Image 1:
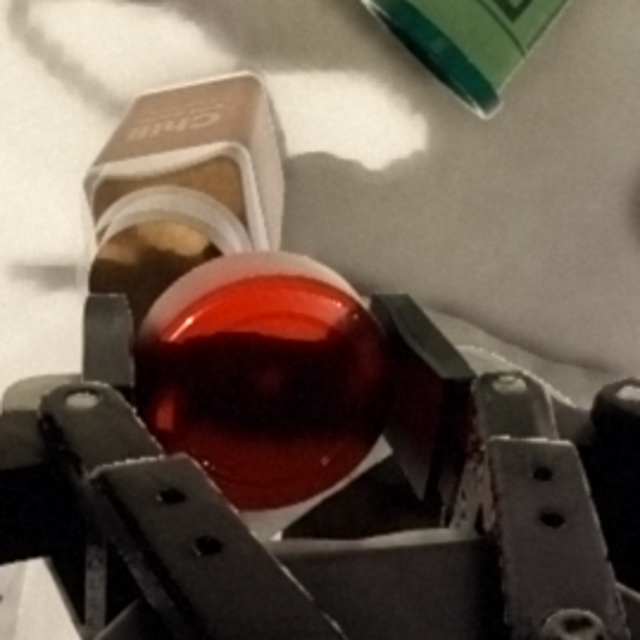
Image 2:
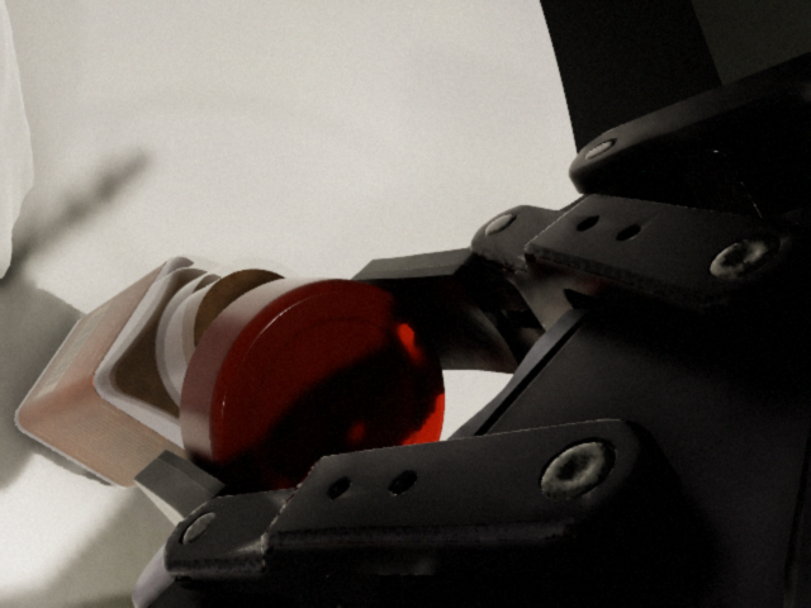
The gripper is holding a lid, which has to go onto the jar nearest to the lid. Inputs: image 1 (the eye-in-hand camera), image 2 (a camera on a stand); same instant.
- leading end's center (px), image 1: (254, 367)
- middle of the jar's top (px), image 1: (161, 290)
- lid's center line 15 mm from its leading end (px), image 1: (270, 403)
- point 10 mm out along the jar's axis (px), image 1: (153, 311)
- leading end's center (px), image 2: (299, 401)
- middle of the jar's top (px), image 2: (262, 339)
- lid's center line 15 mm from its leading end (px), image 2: (341, 413)
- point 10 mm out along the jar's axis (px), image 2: (284, 330)
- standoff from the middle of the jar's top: 36.2 mm
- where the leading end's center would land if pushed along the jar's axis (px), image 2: (211, 424)
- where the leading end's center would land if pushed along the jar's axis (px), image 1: (265, 279)
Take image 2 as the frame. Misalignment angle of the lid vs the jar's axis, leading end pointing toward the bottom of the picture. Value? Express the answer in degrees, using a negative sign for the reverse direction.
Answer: -13
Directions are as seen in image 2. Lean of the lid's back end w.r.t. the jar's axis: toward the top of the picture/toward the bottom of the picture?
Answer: down
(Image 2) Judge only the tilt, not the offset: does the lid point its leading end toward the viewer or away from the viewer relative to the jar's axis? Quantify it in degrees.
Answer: away, 8 degrees
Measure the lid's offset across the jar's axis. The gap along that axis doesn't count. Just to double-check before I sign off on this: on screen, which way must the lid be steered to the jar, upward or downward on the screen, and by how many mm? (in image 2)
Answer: Upward, 14.0 mm
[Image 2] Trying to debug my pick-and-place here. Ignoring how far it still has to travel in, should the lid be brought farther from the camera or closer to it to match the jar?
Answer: Farther
